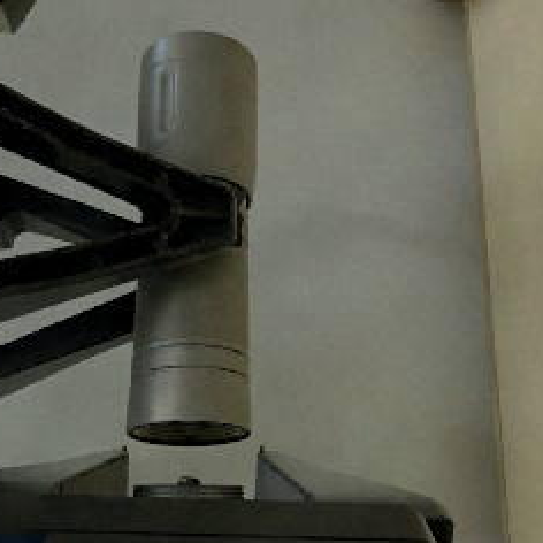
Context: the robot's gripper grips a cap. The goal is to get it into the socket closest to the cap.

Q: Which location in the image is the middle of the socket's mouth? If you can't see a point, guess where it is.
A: [189, 434]
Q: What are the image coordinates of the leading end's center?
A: [189, 475]
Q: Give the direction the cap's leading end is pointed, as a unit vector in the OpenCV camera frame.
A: [0.00, -0.93, 0.38]
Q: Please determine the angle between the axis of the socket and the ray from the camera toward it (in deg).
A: 79 deg
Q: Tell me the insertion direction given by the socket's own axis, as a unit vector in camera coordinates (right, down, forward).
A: [-0.01, -0.87, 0.49]
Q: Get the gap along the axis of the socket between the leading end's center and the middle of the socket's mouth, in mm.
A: 7.2 mm
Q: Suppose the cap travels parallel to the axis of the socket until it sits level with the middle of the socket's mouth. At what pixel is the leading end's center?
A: [190, 441]
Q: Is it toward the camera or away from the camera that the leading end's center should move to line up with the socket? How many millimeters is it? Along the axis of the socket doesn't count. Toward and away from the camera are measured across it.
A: Can't tell exactly from this view: somewhere between 9.0 mm toward and 1.0 mm away. I'd look again from closer, or from another side.
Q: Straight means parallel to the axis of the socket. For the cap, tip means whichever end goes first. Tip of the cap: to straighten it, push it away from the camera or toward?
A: Away
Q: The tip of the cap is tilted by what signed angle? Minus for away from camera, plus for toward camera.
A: +7°
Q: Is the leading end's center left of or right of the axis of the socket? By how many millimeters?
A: Right, 0.2 mm
